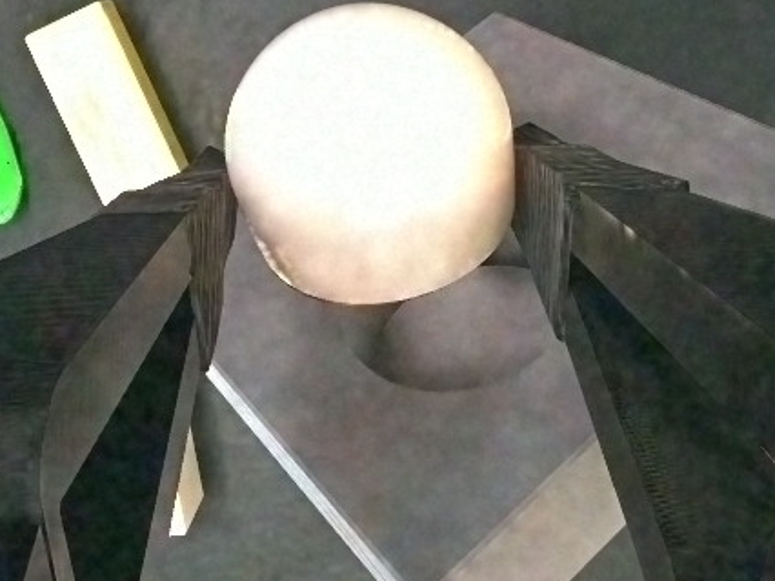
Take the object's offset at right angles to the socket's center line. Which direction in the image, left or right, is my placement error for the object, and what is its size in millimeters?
Left, 6 mm
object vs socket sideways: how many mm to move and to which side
6 mm, right
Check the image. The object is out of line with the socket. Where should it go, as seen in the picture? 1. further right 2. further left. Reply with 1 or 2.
1
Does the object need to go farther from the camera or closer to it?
Farther from the camera, by 9 mm.
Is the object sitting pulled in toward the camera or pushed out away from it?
Pulled in toward the camera, 9 mm.
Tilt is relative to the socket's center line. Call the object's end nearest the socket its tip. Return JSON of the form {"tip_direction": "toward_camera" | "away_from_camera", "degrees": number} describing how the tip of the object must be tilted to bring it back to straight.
{"tip_direction": "away_from_camera", "degrees": 3}
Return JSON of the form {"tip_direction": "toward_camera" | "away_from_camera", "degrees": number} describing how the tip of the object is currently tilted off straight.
{"tip_direction": "toward_camera", "degrees": 3}
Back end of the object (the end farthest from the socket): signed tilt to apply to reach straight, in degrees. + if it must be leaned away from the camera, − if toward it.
-3°
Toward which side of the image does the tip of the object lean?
Left
